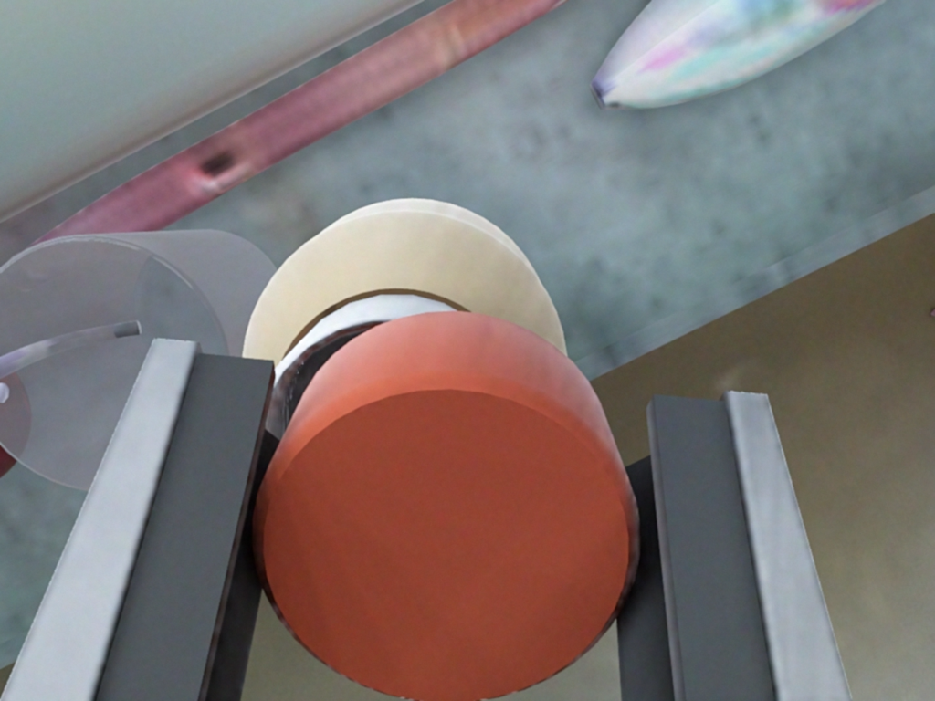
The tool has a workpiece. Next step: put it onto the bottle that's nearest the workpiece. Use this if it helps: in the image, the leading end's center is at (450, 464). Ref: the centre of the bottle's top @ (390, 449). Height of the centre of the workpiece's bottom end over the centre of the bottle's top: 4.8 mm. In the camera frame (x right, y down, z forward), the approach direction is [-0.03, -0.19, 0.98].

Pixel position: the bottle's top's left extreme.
(249, 440)

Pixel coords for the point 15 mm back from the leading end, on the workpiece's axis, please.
(447, 530)

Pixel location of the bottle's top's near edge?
(399, 312)

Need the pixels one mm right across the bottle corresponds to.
7.8

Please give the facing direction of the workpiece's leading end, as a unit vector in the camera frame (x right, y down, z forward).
[0.00, -0.34, 0.94]

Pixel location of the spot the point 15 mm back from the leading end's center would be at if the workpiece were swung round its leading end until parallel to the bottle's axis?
(452, 511)

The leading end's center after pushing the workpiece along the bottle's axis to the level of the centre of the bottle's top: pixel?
(449, 452)

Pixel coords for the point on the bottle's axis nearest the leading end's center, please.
(388, 461)

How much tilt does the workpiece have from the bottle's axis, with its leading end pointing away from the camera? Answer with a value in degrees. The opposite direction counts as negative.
-9

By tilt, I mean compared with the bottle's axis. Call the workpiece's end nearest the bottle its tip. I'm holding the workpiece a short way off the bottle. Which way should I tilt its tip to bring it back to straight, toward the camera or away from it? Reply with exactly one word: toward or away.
away

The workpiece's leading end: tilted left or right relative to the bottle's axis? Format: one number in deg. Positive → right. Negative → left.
1

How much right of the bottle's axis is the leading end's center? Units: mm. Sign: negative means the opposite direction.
7.7

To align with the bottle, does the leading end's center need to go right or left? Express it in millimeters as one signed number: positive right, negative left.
-7.7
